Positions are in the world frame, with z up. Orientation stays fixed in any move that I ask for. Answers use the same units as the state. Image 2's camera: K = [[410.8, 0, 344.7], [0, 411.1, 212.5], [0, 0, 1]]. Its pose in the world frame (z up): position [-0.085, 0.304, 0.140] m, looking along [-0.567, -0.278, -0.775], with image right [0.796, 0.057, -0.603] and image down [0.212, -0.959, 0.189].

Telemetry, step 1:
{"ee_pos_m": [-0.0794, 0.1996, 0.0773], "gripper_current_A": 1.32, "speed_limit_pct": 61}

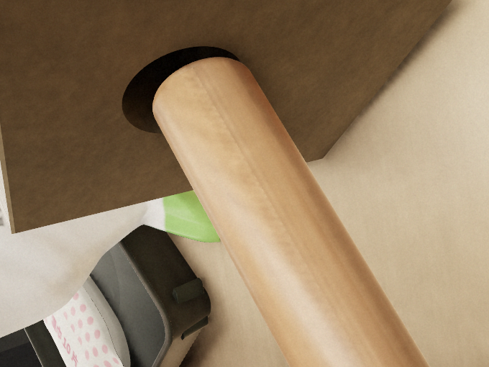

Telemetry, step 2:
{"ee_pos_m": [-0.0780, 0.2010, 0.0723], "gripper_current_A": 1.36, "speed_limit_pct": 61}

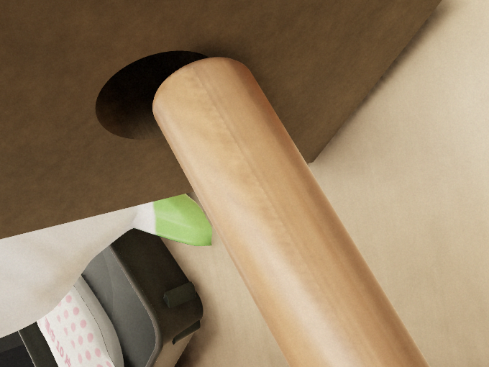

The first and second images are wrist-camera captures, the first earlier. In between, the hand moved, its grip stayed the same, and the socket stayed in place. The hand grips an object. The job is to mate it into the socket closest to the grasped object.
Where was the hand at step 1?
[-0.0794, 0.1996, 0.0773]
